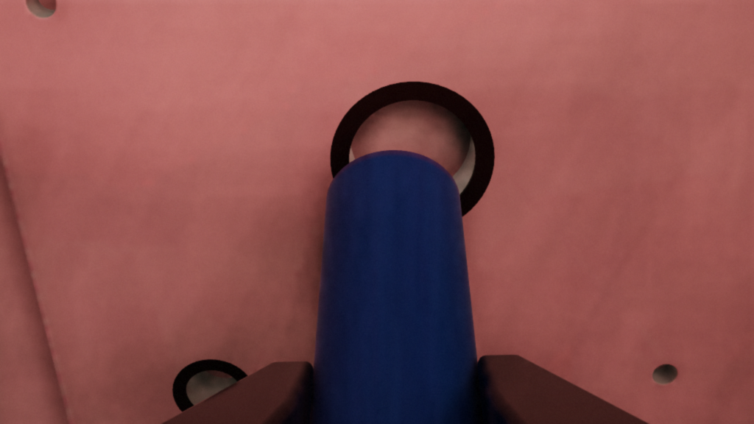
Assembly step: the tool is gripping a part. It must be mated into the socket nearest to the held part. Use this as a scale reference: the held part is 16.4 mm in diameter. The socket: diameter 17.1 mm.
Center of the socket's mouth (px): (412, 160)
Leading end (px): (393, 201)
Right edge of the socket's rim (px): (476, 156)
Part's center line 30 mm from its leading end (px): (396, 397)
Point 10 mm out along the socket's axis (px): (414, 191)
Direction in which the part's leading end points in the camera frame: [0.00, -0.64, 0.77]
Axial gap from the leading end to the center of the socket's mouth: 13 mm
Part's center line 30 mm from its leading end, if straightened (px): (397, 340)
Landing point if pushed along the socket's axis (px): (391, 161)
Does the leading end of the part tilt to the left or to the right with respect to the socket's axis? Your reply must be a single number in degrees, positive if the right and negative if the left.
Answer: 1
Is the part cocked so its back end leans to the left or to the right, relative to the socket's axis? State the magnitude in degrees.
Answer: Left, 1°
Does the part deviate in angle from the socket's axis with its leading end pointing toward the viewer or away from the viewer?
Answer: Toward
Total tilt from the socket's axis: 14°
